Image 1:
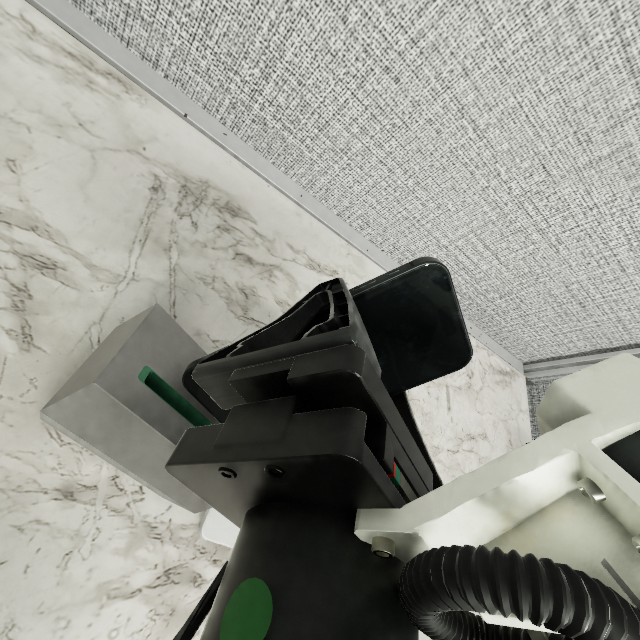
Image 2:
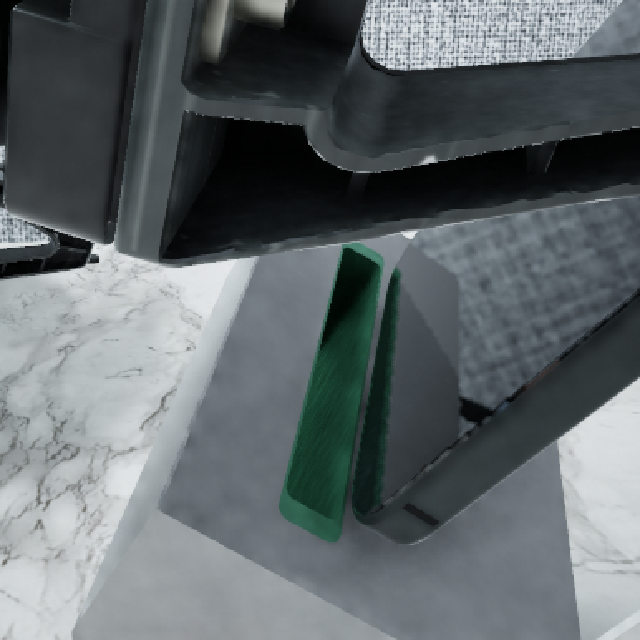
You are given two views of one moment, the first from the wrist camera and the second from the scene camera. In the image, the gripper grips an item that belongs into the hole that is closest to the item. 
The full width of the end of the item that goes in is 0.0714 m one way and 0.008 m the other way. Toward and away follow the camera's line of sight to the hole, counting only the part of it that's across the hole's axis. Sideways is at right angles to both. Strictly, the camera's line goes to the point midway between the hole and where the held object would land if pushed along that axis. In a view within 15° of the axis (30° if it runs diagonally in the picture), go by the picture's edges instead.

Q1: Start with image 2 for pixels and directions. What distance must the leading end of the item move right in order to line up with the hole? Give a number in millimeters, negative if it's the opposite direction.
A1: -9.2
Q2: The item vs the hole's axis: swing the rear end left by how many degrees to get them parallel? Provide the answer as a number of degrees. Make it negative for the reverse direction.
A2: 5
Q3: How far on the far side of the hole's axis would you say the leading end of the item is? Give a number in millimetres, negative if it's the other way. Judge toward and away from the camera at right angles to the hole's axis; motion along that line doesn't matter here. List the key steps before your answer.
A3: Image 2: leading end at [386, 388], hole at [342, 358]
Image 1: leading end at [214, 413], hole at [195, 418]
Let g be the gap along the axis, d the offset away from image 2's camera, and s the offset to the right in image 2
s ≈ 9.2 mm
In image 2 it looks 0.6 mm out along the axis: 0.82 g + 0.58 d - 0.02 s = 0.6
In image 1 it looks 1.9 mm across the axis (down is positive): -0.94 d - 0.33 s = 1.9
Solving: g = 4.7 mm, d = -5.3 mm
Final answer: -5.3
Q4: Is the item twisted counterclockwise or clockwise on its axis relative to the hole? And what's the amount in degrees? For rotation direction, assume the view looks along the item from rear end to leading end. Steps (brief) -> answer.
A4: Across its leading end, its midline runs from [367, 376] to [405, 399]
Matched to the hole, that would run from [368, 376] to [405, 399]
So it's rolled about 1° counterclockwise
Final answer: Counterclockwise, 1°
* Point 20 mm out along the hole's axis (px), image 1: [224, 405]
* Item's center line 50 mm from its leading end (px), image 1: [290, 381]
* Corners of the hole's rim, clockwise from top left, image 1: [151, 369], [237, 446], [234, 459], [143, 382]
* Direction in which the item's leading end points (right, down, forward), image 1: [-0.90, 0.41, 0.18]
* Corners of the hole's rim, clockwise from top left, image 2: [344, 244], [381, 265], [339, 524], [284, 494]
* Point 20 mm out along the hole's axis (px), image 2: [401, 281]
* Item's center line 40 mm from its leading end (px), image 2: [548, 233]
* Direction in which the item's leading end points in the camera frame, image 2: [-0.45, 0.66, 0.61]
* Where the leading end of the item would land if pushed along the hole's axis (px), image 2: [372, 405]
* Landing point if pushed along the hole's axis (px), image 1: [208, 416]
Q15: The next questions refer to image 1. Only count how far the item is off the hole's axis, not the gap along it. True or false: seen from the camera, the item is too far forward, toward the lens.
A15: False
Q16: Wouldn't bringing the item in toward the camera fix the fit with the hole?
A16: Yes
